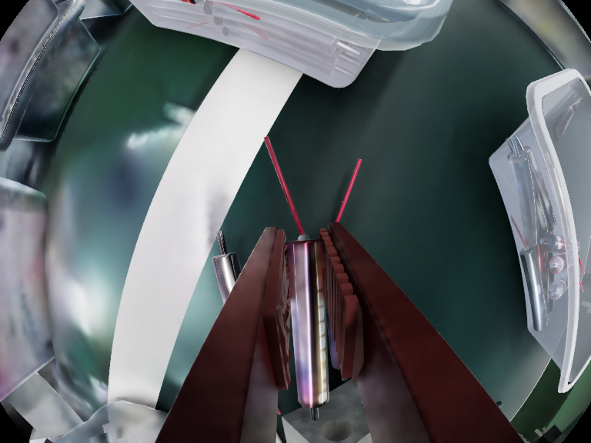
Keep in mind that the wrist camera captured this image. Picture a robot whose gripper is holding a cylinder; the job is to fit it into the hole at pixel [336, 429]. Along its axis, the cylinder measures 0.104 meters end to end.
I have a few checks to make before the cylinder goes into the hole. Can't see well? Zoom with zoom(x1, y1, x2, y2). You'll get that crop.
zoom(250, 303, 390, 443)
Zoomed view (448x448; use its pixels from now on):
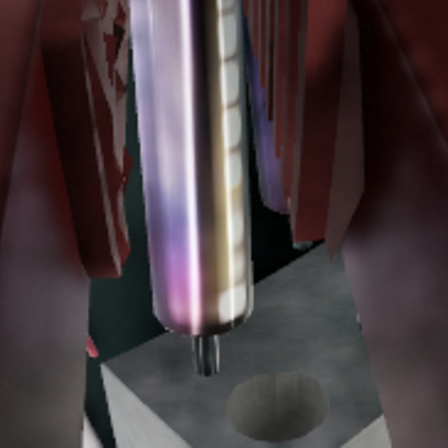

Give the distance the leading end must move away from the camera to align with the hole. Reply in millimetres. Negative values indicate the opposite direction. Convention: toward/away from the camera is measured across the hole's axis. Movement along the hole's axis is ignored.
-2

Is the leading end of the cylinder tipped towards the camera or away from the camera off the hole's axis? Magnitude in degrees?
towards, 4 deg

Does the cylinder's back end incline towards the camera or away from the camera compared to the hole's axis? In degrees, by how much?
away, 4 deg
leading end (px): (206, 370)
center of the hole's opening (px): (277, 405)
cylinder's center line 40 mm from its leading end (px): (188, 90)
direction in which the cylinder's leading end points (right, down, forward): [0.07, 0.99, -0.08]
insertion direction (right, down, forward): [0.09, 1.00, -0.01]
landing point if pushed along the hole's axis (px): (209, 397)
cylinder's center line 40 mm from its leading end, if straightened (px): (182, 102)
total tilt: 4 deg
